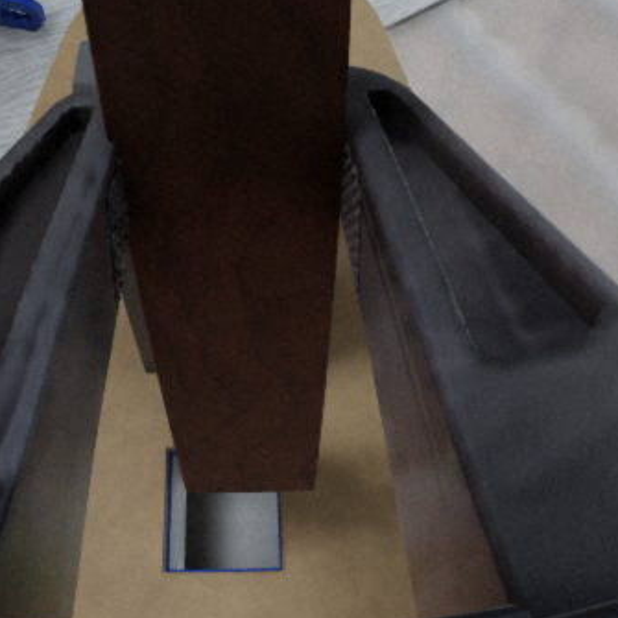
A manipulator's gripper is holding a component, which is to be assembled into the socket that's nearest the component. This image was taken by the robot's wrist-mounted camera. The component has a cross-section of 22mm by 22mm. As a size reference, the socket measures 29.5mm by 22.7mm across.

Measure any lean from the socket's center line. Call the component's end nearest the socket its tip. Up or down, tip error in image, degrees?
Down 5°

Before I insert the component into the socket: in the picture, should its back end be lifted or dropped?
Dropped

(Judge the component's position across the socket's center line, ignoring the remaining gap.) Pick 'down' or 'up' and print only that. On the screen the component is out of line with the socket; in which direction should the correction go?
down

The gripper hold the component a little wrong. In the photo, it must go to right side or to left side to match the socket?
Left side

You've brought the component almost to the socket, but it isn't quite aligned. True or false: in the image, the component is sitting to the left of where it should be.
False
